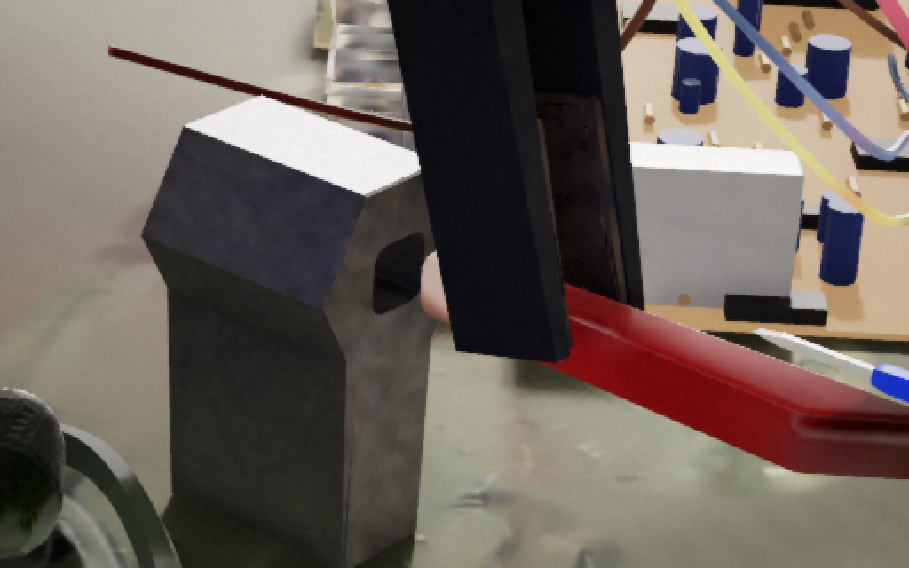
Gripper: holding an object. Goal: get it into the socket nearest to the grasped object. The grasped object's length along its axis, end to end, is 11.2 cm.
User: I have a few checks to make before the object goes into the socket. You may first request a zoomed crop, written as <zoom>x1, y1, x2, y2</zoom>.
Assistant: <zoom>270, 80, 680, 490</zoom>
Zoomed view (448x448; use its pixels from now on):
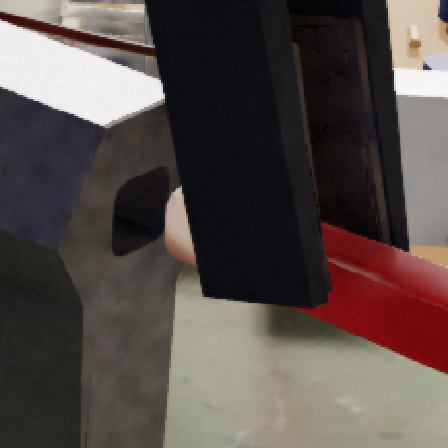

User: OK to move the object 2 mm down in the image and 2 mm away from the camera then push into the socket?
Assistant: Not yet. That move goes the wrong way. Move the object 2 mm down in the image and 2 mm toward the camera. Then push it straight in.

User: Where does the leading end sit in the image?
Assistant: (174, 215)

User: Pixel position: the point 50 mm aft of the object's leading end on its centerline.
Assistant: (400, 301)

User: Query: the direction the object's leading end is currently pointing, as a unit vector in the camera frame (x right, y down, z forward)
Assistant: [-0.79, -0.30, 0.54]

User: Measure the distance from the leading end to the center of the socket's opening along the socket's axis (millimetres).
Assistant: 6 mm

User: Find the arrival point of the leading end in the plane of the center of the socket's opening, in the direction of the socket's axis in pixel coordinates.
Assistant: (148, 205)

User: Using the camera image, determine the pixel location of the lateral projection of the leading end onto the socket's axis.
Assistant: (166, 221)
